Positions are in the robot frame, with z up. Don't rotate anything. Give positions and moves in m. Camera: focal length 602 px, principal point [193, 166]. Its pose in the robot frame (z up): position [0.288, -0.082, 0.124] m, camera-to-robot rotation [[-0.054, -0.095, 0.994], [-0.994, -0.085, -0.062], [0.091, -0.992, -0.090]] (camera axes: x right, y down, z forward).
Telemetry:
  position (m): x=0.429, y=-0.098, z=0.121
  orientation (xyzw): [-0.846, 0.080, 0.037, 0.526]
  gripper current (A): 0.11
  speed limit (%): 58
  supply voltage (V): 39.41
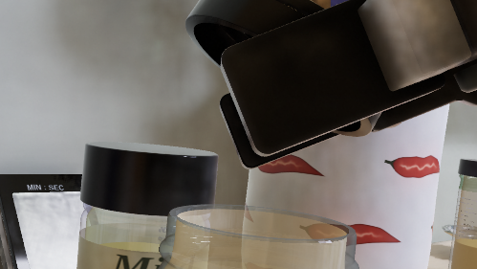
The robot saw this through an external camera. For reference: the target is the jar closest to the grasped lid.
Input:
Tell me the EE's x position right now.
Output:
0.429

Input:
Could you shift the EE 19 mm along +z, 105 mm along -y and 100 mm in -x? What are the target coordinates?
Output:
x=0.329, y=-0.203, z=0.140

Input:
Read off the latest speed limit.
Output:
58%
